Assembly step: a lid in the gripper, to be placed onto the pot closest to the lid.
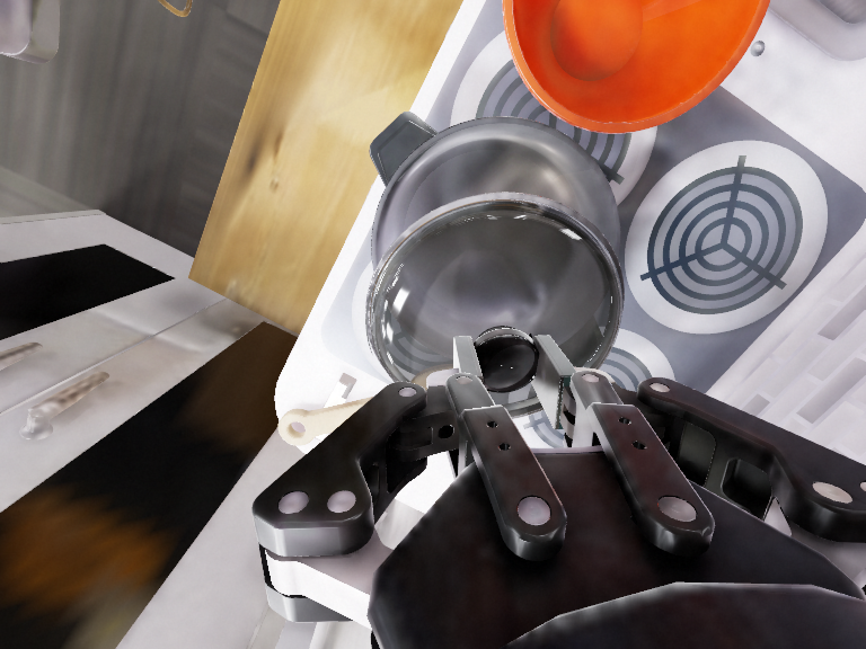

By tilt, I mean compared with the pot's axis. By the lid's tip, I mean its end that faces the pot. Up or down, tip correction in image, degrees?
Down 13°
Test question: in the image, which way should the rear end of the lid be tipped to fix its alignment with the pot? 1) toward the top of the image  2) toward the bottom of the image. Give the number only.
1
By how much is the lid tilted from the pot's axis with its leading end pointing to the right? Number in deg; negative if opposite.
-3
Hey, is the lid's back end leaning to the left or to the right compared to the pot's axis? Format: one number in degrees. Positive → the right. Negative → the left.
3
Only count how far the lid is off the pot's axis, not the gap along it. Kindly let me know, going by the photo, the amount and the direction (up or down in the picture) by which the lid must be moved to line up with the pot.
Up, 29.7 mm
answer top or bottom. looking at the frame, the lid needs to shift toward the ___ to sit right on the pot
top
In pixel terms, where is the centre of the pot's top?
[490, 252]
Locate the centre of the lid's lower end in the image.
[492, 319]
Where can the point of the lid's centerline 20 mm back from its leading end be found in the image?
[498, 344]
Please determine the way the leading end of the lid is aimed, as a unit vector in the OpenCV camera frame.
[-0.01, -0.54, 0.84]
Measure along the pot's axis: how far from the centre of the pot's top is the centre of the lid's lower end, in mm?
Can't tell exactly when looking along the axis: about 9 to 30 mm. A side view would help.
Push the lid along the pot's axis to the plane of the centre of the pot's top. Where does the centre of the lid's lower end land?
[489, 310]
